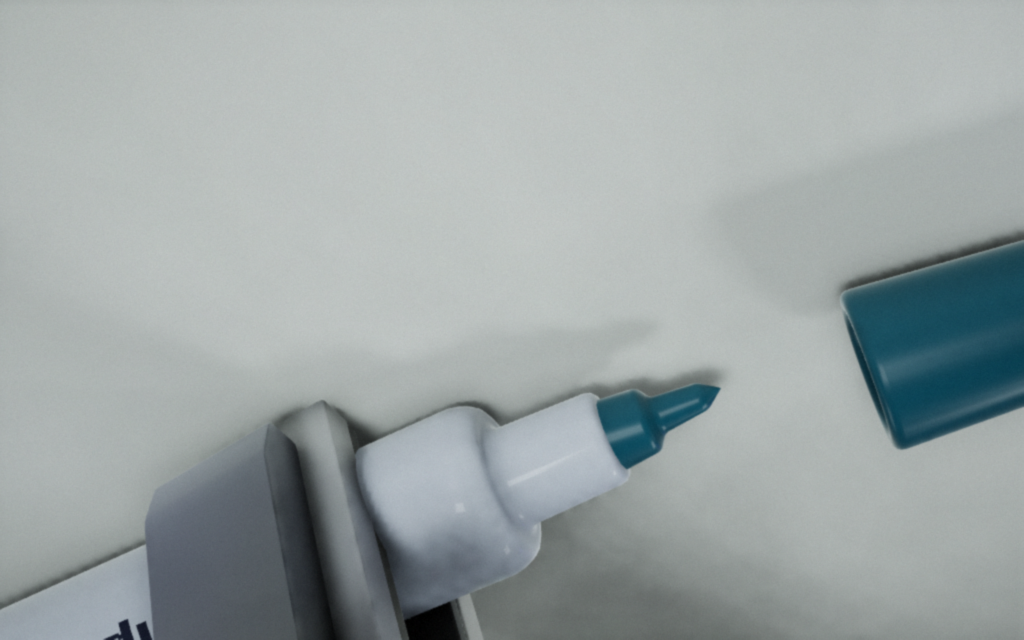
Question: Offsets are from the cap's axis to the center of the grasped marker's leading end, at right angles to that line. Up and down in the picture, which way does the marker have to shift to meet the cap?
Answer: Down
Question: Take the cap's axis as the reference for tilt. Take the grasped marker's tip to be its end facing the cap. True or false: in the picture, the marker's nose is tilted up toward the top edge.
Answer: True
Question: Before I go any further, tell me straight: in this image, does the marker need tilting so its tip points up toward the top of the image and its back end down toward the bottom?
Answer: No
